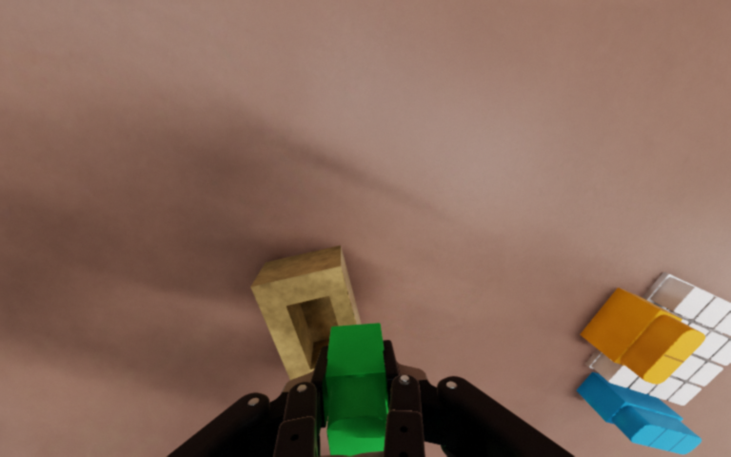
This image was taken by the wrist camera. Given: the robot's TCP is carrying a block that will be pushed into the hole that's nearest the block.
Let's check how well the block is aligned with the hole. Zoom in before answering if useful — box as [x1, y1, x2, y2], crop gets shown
[230, 167, 520, 457]
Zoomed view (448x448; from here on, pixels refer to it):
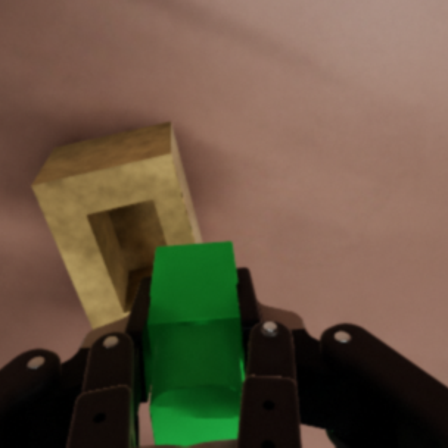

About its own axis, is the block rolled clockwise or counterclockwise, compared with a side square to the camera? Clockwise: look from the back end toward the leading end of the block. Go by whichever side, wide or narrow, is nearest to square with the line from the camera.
counterclockwise

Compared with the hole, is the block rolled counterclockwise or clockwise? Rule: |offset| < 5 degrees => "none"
clockwise

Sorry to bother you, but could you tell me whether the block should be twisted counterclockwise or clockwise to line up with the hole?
Counterclockwise

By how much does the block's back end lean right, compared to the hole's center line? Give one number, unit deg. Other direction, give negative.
-3
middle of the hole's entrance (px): (137, 259)
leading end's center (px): (199, 303)
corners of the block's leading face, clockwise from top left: (155, 246), (232, 240), (238, 353), (170, 359)
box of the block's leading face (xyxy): [155, 240, 238, 359]
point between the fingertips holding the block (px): (197, 296)
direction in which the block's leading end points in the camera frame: [-0.04, -0.31, 0.95]
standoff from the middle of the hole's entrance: 29.5 mm
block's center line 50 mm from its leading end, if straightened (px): (211, 434)
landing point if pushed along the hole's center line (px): (195, 254)
